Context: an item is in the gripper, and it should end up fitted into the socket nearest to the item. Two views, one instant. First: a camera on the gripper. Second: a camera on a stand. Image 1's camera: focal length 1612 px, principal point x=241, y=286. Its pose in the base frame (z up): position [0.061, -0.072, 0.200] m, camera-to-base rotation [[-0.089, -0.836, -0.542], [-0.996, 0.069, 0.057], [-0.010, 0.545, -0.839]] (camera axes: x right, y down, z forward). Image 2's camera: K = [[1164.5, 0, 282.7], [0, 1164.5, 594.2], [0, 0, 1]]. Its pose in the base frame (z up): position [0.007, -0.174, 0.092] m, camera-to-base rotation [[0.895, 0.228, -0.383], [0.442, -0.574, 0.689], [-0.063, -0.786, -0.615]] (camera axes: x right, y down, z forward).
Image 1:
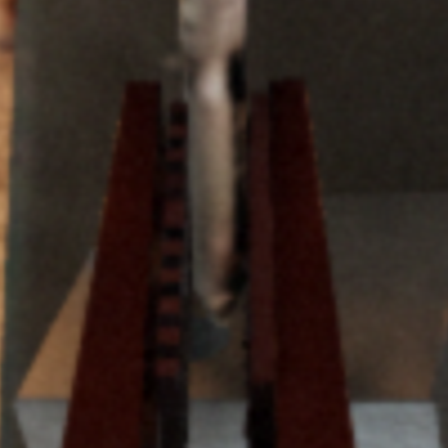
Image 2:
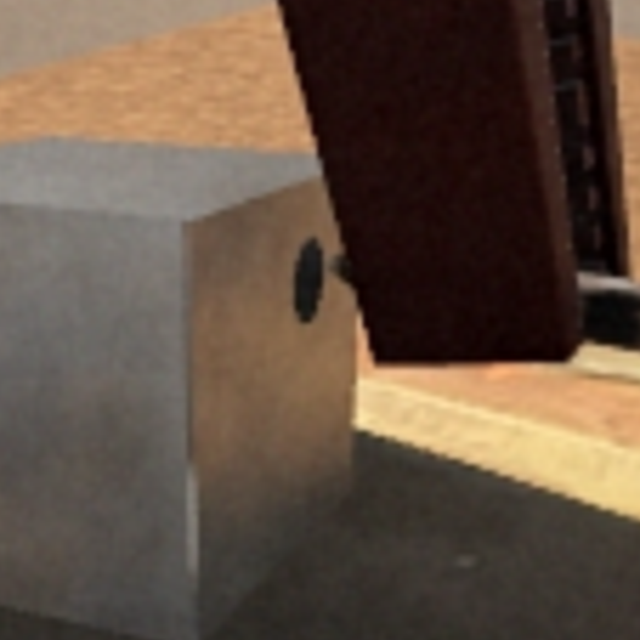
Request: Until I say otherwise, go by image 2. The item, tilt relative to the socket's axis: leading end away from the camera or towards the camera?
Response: away
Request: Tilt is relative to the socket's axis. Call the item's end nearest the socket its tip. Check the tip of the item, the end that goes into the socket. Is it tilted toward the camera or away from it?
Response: Away from it
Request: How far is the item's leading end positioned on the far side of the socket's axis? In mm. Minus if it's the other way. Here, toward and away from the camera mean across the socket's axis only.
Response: -6.3
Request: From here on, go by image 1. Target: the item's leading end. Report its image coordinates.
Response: x=221, y=322
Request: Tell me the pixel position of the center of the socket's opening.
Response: x=190, y=339
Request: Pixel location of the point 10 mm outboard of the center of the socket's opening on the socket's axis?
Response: x=175, y=272
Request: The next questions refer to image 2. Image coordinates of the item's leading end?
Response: x=331, y=264
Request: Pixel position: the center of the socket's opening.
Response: x=309, y=281
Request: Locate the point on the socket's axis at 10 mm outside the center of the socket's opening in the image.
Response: x=387, y=289
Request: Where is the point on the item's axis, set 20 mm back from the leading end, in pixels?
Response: x=496, y=292
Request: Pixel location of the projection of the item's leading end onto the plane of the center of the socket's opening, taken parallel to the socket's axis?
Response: x=291, y=260
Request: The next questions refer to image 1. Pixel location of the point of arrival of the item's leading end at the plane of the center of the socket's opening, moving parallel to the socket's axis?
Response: x=227, y=355
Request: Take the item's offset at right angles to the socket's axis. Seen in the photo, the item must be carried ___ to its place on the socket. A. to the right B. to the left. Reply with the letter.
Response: B
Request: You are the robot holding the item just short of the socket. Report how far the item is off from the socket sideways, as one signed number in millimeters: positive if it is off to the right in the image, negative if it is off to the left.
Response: +4.1 mm
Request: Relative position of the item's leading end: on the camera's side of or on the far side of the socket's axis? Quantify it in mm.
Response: 5.2 mm to the camera's side
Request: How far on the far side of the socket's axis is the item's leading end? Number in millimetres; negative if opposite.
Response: -5.2
